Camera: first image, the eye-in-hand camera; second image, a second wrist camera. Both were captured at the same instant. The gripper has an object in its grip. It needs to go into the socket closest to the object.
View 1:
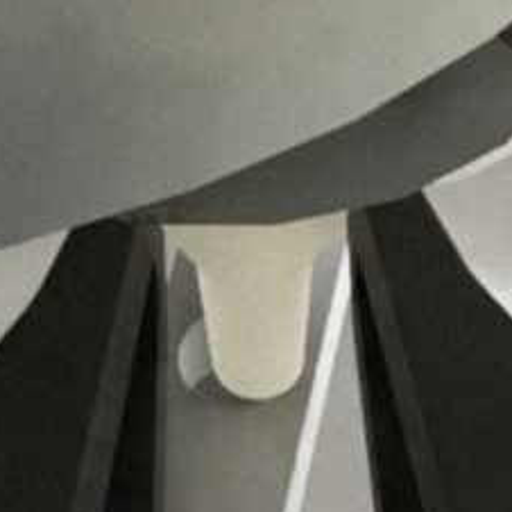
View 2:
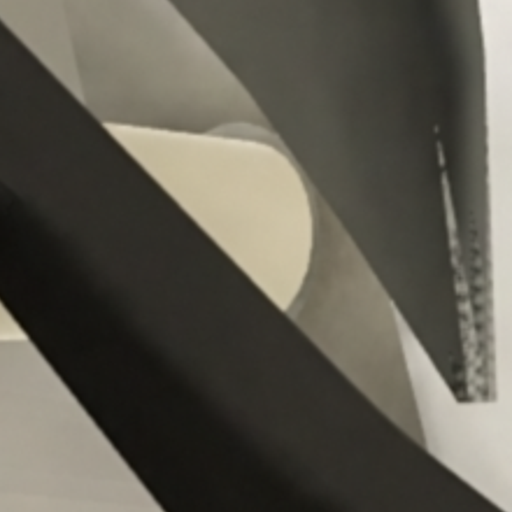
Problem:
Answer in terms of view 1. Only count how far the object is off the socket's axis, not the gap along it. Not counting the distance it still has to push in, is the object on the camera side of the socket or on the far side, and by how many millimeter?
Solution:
On the camera side, 2 mm.
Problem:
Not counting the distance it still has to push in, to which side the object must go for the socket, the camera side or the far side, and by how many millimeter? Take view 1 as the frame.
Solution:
To the far side, 2 mm.
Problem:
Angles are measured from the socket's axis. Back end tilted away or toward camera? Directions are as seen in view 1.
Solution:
away
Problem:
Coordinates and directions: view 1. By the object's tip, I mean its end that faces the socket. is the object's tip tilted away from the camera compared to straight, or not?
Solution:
no
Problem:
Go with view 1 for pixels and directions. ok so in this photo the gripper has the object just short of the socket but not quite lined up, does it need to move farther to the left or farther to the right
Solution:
farther to the left
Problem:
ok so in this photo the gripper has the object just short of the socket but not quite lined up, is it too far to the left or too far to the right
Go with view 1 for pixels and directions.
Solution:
too far to the right
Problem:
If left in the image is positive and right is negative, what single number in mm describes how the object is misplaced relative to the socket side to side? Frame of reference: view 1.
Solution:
-3 mm
